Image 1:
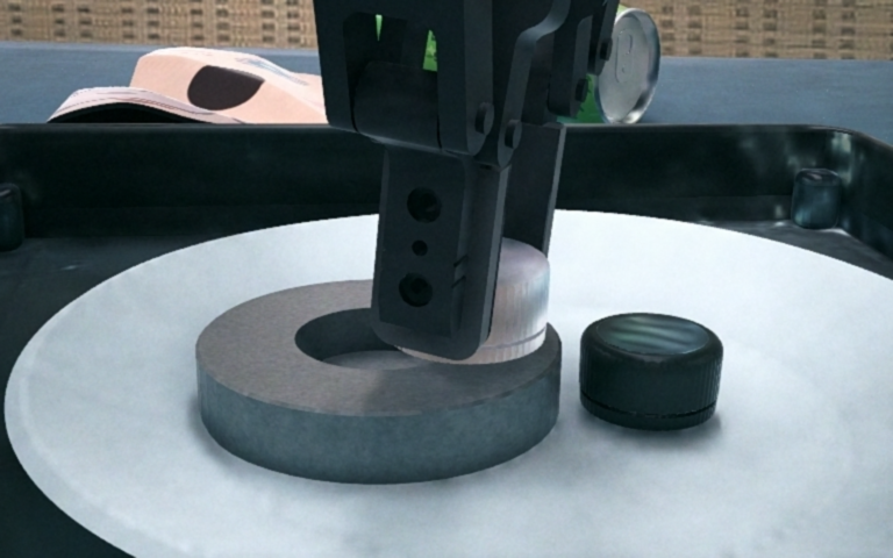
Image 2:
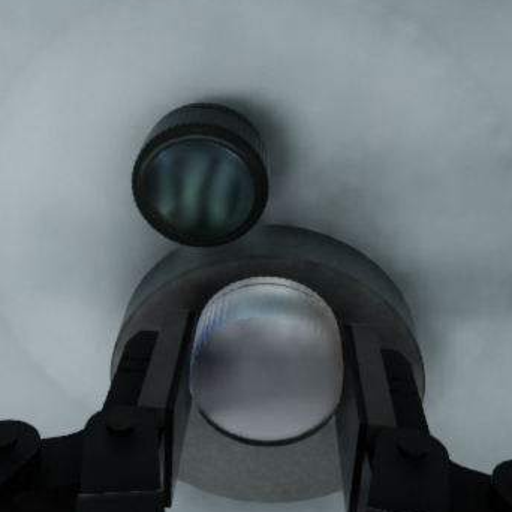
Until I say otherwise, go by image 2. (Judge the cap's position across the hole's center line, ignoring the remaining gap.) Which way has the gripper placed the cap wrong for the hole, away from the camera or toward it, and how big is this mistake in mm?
Toward the camera, 18.8 mm.
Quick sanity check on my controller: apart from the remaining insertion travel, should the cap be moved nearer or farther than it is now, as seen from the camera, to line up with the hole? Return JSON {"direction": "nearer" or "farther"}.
{"direction": "farther"}
